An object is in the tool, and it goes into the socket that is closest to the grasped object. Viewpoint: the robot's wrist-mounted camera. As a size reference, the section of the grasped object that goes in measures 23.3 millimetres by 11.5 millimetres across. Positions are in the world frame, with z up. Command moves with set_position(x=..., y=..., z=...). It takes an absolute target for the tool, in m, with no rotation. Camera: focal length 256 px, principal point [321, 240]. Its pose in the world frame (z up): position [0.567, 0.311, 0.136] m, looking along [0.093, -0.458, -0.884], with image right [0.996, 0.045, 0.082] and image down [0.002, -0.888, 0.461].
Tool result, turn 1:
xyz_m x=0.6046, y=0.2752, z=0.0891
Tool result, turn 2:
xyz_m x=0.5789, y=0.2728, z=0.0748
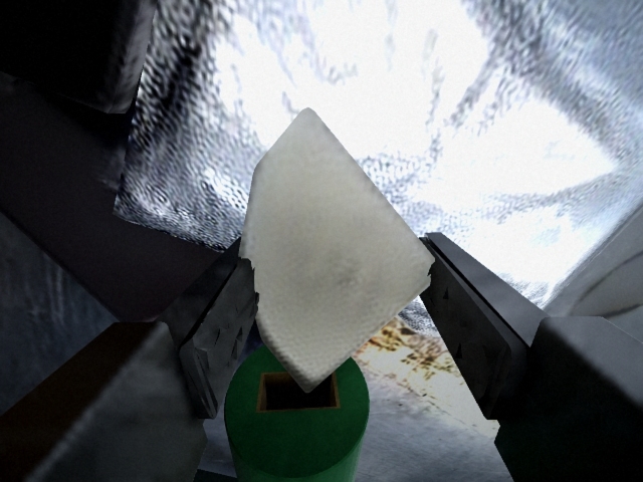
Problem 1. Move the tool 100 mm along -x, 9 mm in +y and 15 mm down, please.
set_position(x=0.4789, y=0.2818, z=0.0598)
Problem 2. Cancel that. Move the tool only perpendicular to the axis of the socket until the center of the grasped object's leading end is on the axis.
set_position(x=0.5756, y=0.2728, z=0.0743)
